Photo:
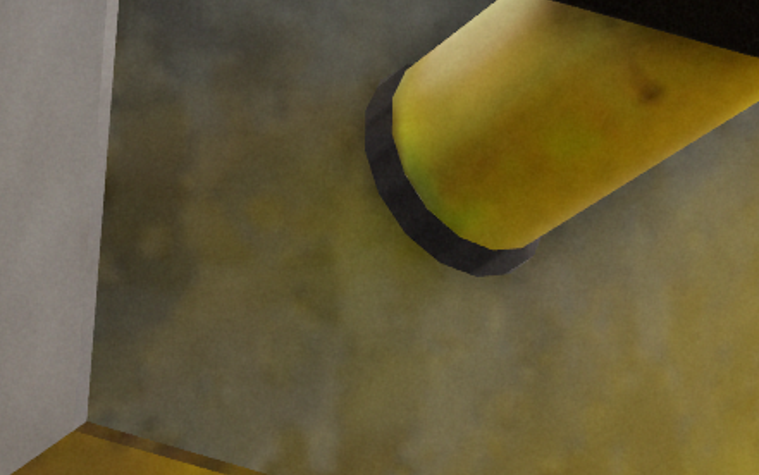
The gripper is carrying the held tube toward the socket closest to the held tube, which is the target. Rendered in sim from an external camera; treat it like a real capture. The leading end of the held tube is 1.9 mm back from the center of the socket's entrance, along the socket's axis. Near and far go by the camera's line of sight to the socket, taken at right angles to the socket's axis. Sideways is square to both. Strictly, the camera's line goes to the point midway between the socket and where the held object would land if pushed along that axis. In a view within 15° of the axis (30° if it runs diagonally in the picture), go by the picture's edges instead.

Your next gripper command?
It's lined up and straight, so push it straight in.

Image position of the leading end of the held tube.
(470, 155)

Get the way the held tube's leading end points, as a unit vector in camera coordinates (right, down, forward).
[-0.60, 0.31, 0.74]

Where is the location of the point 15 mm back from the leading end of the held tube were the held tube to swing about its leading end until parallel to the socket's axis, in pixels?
(592, 70)

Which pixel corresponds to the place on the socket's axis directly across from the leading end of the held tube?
(472, 159)

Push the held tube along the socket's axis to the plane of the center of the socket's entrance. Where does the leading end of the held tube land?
(456, 165)

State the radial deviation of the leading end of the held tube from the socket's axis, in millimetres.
0.3 mm
